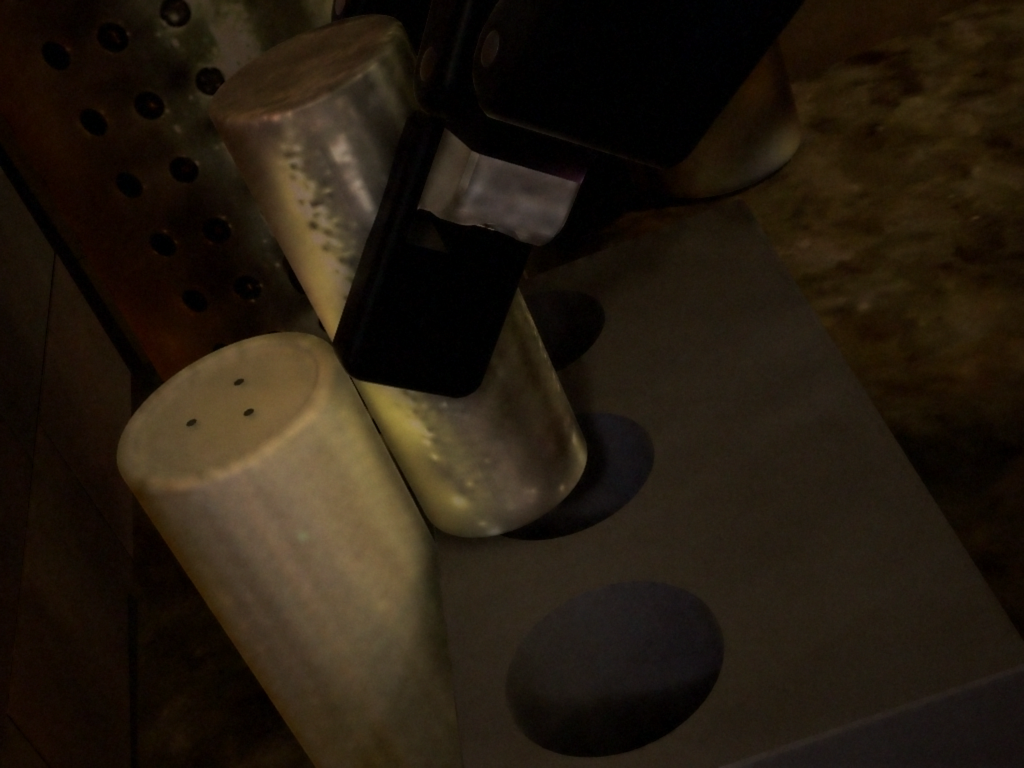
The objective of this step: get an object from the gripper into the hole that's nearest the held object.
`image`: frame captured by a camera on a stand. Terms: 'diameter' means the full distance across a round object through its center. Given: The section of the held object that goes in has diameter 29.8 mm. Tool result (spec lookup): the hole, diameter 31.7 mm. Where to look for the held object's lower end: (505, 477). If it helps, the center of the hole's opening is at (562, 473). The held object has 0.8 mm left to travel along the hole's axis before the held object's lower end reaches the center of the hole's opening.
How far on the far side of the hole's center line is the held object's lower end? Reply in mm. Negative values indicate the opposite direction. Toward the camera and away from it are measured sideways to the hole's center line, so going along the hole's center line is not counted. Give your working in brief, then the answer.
Bottom at (505, 477), hole at (562, 473)
Gap along the axis ≈ 0.8 mm
Pushed straight in, it lands at (507, 480)
Its miss has a component of 15.6 px away from the camera
Scale that way ≈ 3.52 px/mm
Offset = 15.6 / 3.52 = 4.4 mm
=> 4.4

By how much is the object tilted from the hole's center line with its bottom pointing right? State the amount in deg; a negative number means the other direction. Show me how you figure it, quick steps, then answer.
Bottom at (505, 477)
50 mm back along its center line: (386, 234)
If it were straight, that would be at (393, 230)
The difference has a component of 7.8 px left
At about 6.67 px/mm, that's 7.8 / 6.67 = 1.2 mm
Its back end leans asin(1.2 / 50) = 1° that way, so its bottom points right
=> 1

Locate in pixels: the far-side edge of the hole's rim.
(539, 424)

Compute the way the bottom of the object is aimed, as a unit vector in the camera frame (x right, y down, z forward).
[0.36, 0.77, 0.54]

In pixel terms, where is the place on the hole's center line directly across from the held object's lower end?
(561, 469)
